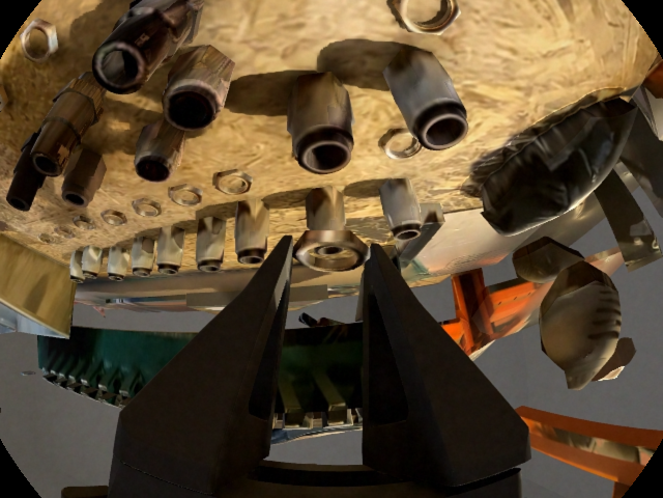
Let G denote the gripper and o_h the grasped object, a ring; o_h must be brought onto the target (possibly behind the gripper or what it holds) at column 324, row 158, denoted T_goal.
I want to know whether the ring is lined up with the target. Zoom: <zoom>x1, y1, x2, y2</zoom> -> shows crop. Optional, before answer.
<zoom>220, 90, 440, 310</zoom>
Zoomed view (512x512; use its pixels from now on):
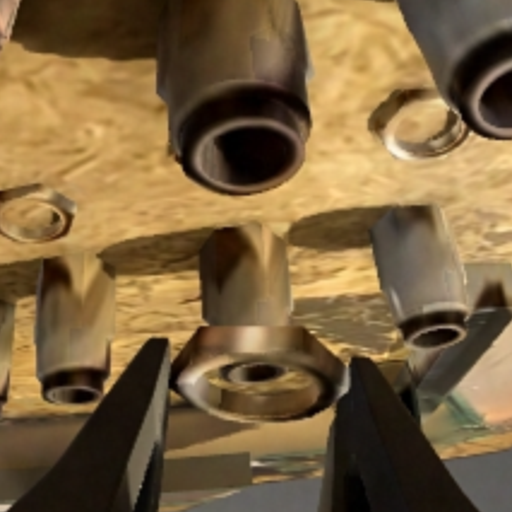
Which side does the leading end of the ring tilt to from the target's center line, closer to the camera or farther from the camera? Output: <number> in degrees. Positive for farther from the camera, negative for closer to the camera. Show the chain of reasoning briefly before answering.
If it were straight, the ring would be seen about 70° from end-on
It's seen about 63° from end-on
Its back end leans 70 - 63 = 7° closer to the camera, so its leading end points farther from the camera
=> 7
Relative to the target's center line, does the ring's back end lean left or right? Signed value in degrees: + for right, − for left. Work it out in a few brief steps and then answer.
Leading end at [258, 369]
10 mm back along its center line: [254, 428]
If it were straight, that would be at [264, 431]
The difference has a component of 9.5 px left
At about 6.65 px/mm, that's 9.5 / 6.65 = 1.4 mm
Its back end leans asin(1.4 / 10) = 8° that way, so its leading end points right
=> -8
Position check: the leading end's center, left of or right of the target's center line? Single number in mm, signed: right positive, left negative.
-1.1
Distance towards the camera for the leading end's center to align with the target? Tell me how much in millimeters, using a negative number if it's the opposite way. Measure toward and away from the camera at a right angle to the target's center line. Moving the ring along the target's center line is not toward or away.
9.2
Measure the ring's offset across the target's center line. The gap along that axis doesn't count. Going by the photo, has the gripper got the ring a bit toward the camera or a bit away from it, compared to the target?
A bit away from the camera, 9.2 mm.
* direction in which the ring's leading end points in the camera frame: [0.05, -0.89, 0.46]
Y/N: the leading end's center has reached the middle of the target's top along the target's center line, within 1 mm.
no
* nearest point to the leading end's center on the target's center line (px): [263, 345]
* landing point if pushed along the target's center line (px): [240, 191]
